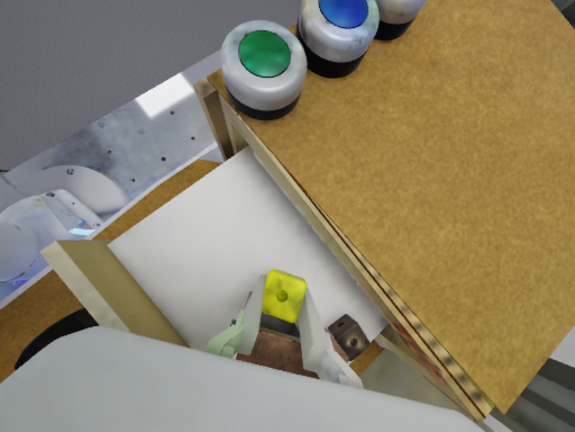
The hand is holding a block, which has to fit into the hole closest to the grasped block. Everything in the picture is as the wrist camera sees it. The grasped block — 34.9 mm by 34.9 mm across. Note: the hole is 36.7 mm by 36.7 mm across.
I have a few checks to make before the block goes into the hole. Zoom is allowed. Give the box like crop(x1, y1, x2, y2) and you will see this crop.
crop(220, 250, 340, 370)
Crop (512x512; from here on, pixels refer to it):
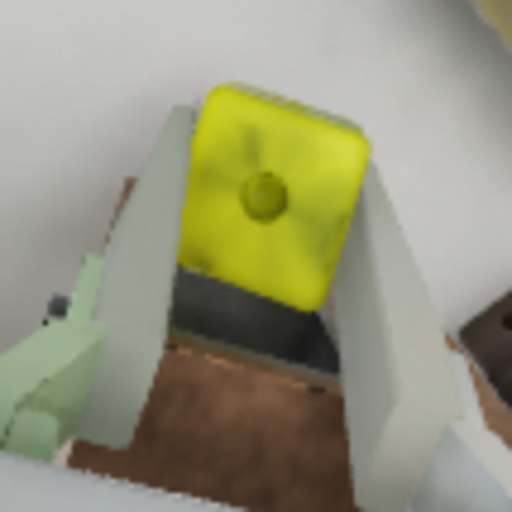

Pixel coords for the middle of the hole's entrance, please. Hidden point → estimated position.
(250, 317)

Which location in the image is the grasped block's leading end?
(241, 267)

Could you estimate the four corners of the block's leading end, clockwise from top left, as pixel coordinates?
(177, 224), (317, 275), (318, 320), (152, 258)

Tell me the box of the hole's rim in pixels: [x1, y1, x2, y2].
[166, 264, 350, 379]

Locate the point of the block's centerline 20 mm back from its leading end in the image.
(272, 172)

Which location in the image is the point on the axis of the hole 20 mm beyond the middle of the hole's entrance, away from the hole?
(280, 222)

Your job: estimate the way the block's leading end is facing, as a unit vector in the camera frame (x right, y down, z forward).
[-0.32, 0.93, -0.18]

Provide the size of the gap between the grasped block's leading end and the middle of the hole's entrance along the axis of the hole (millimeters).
9.7

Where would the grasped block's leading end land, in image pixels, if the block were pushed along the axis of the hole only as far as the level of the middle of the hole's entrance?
(226, 315)

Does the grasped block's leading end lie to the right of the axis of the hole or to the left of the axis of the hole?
Left

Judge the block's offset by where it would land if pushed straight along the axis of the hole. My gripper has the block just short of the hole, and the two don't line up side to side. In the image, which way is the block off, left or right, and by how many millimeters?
Left, 5.0 mm

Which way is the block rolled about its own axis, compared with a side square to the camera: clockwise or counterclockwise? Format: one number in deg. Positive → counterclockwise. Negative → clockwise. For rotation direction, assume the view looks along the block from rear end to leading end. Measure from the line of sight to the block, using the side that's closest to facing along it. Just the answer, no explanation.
0

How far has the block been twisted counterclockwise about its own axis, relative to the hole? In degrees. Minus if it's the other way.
-11

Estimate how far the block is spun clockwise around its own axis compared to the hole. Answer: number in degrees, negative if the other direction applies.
11

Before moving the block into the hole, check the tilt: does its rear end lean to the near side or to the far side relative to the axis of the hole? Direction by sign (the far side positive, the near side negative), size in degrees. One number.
1

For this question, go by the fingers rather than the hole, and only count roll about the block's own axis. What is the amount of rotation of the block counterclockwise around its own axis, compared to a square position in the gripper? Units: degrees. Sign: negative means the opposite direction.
-10

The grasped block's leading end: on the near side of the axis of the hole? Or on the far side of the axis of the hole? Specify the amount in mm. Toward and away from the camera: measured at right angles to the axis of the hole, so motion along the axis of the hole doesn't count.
Can't tell exactly from this view: somewhere between 6.0 mm to the near side and 7.0 mm to the far side. I'd look again from closer, or from another side.
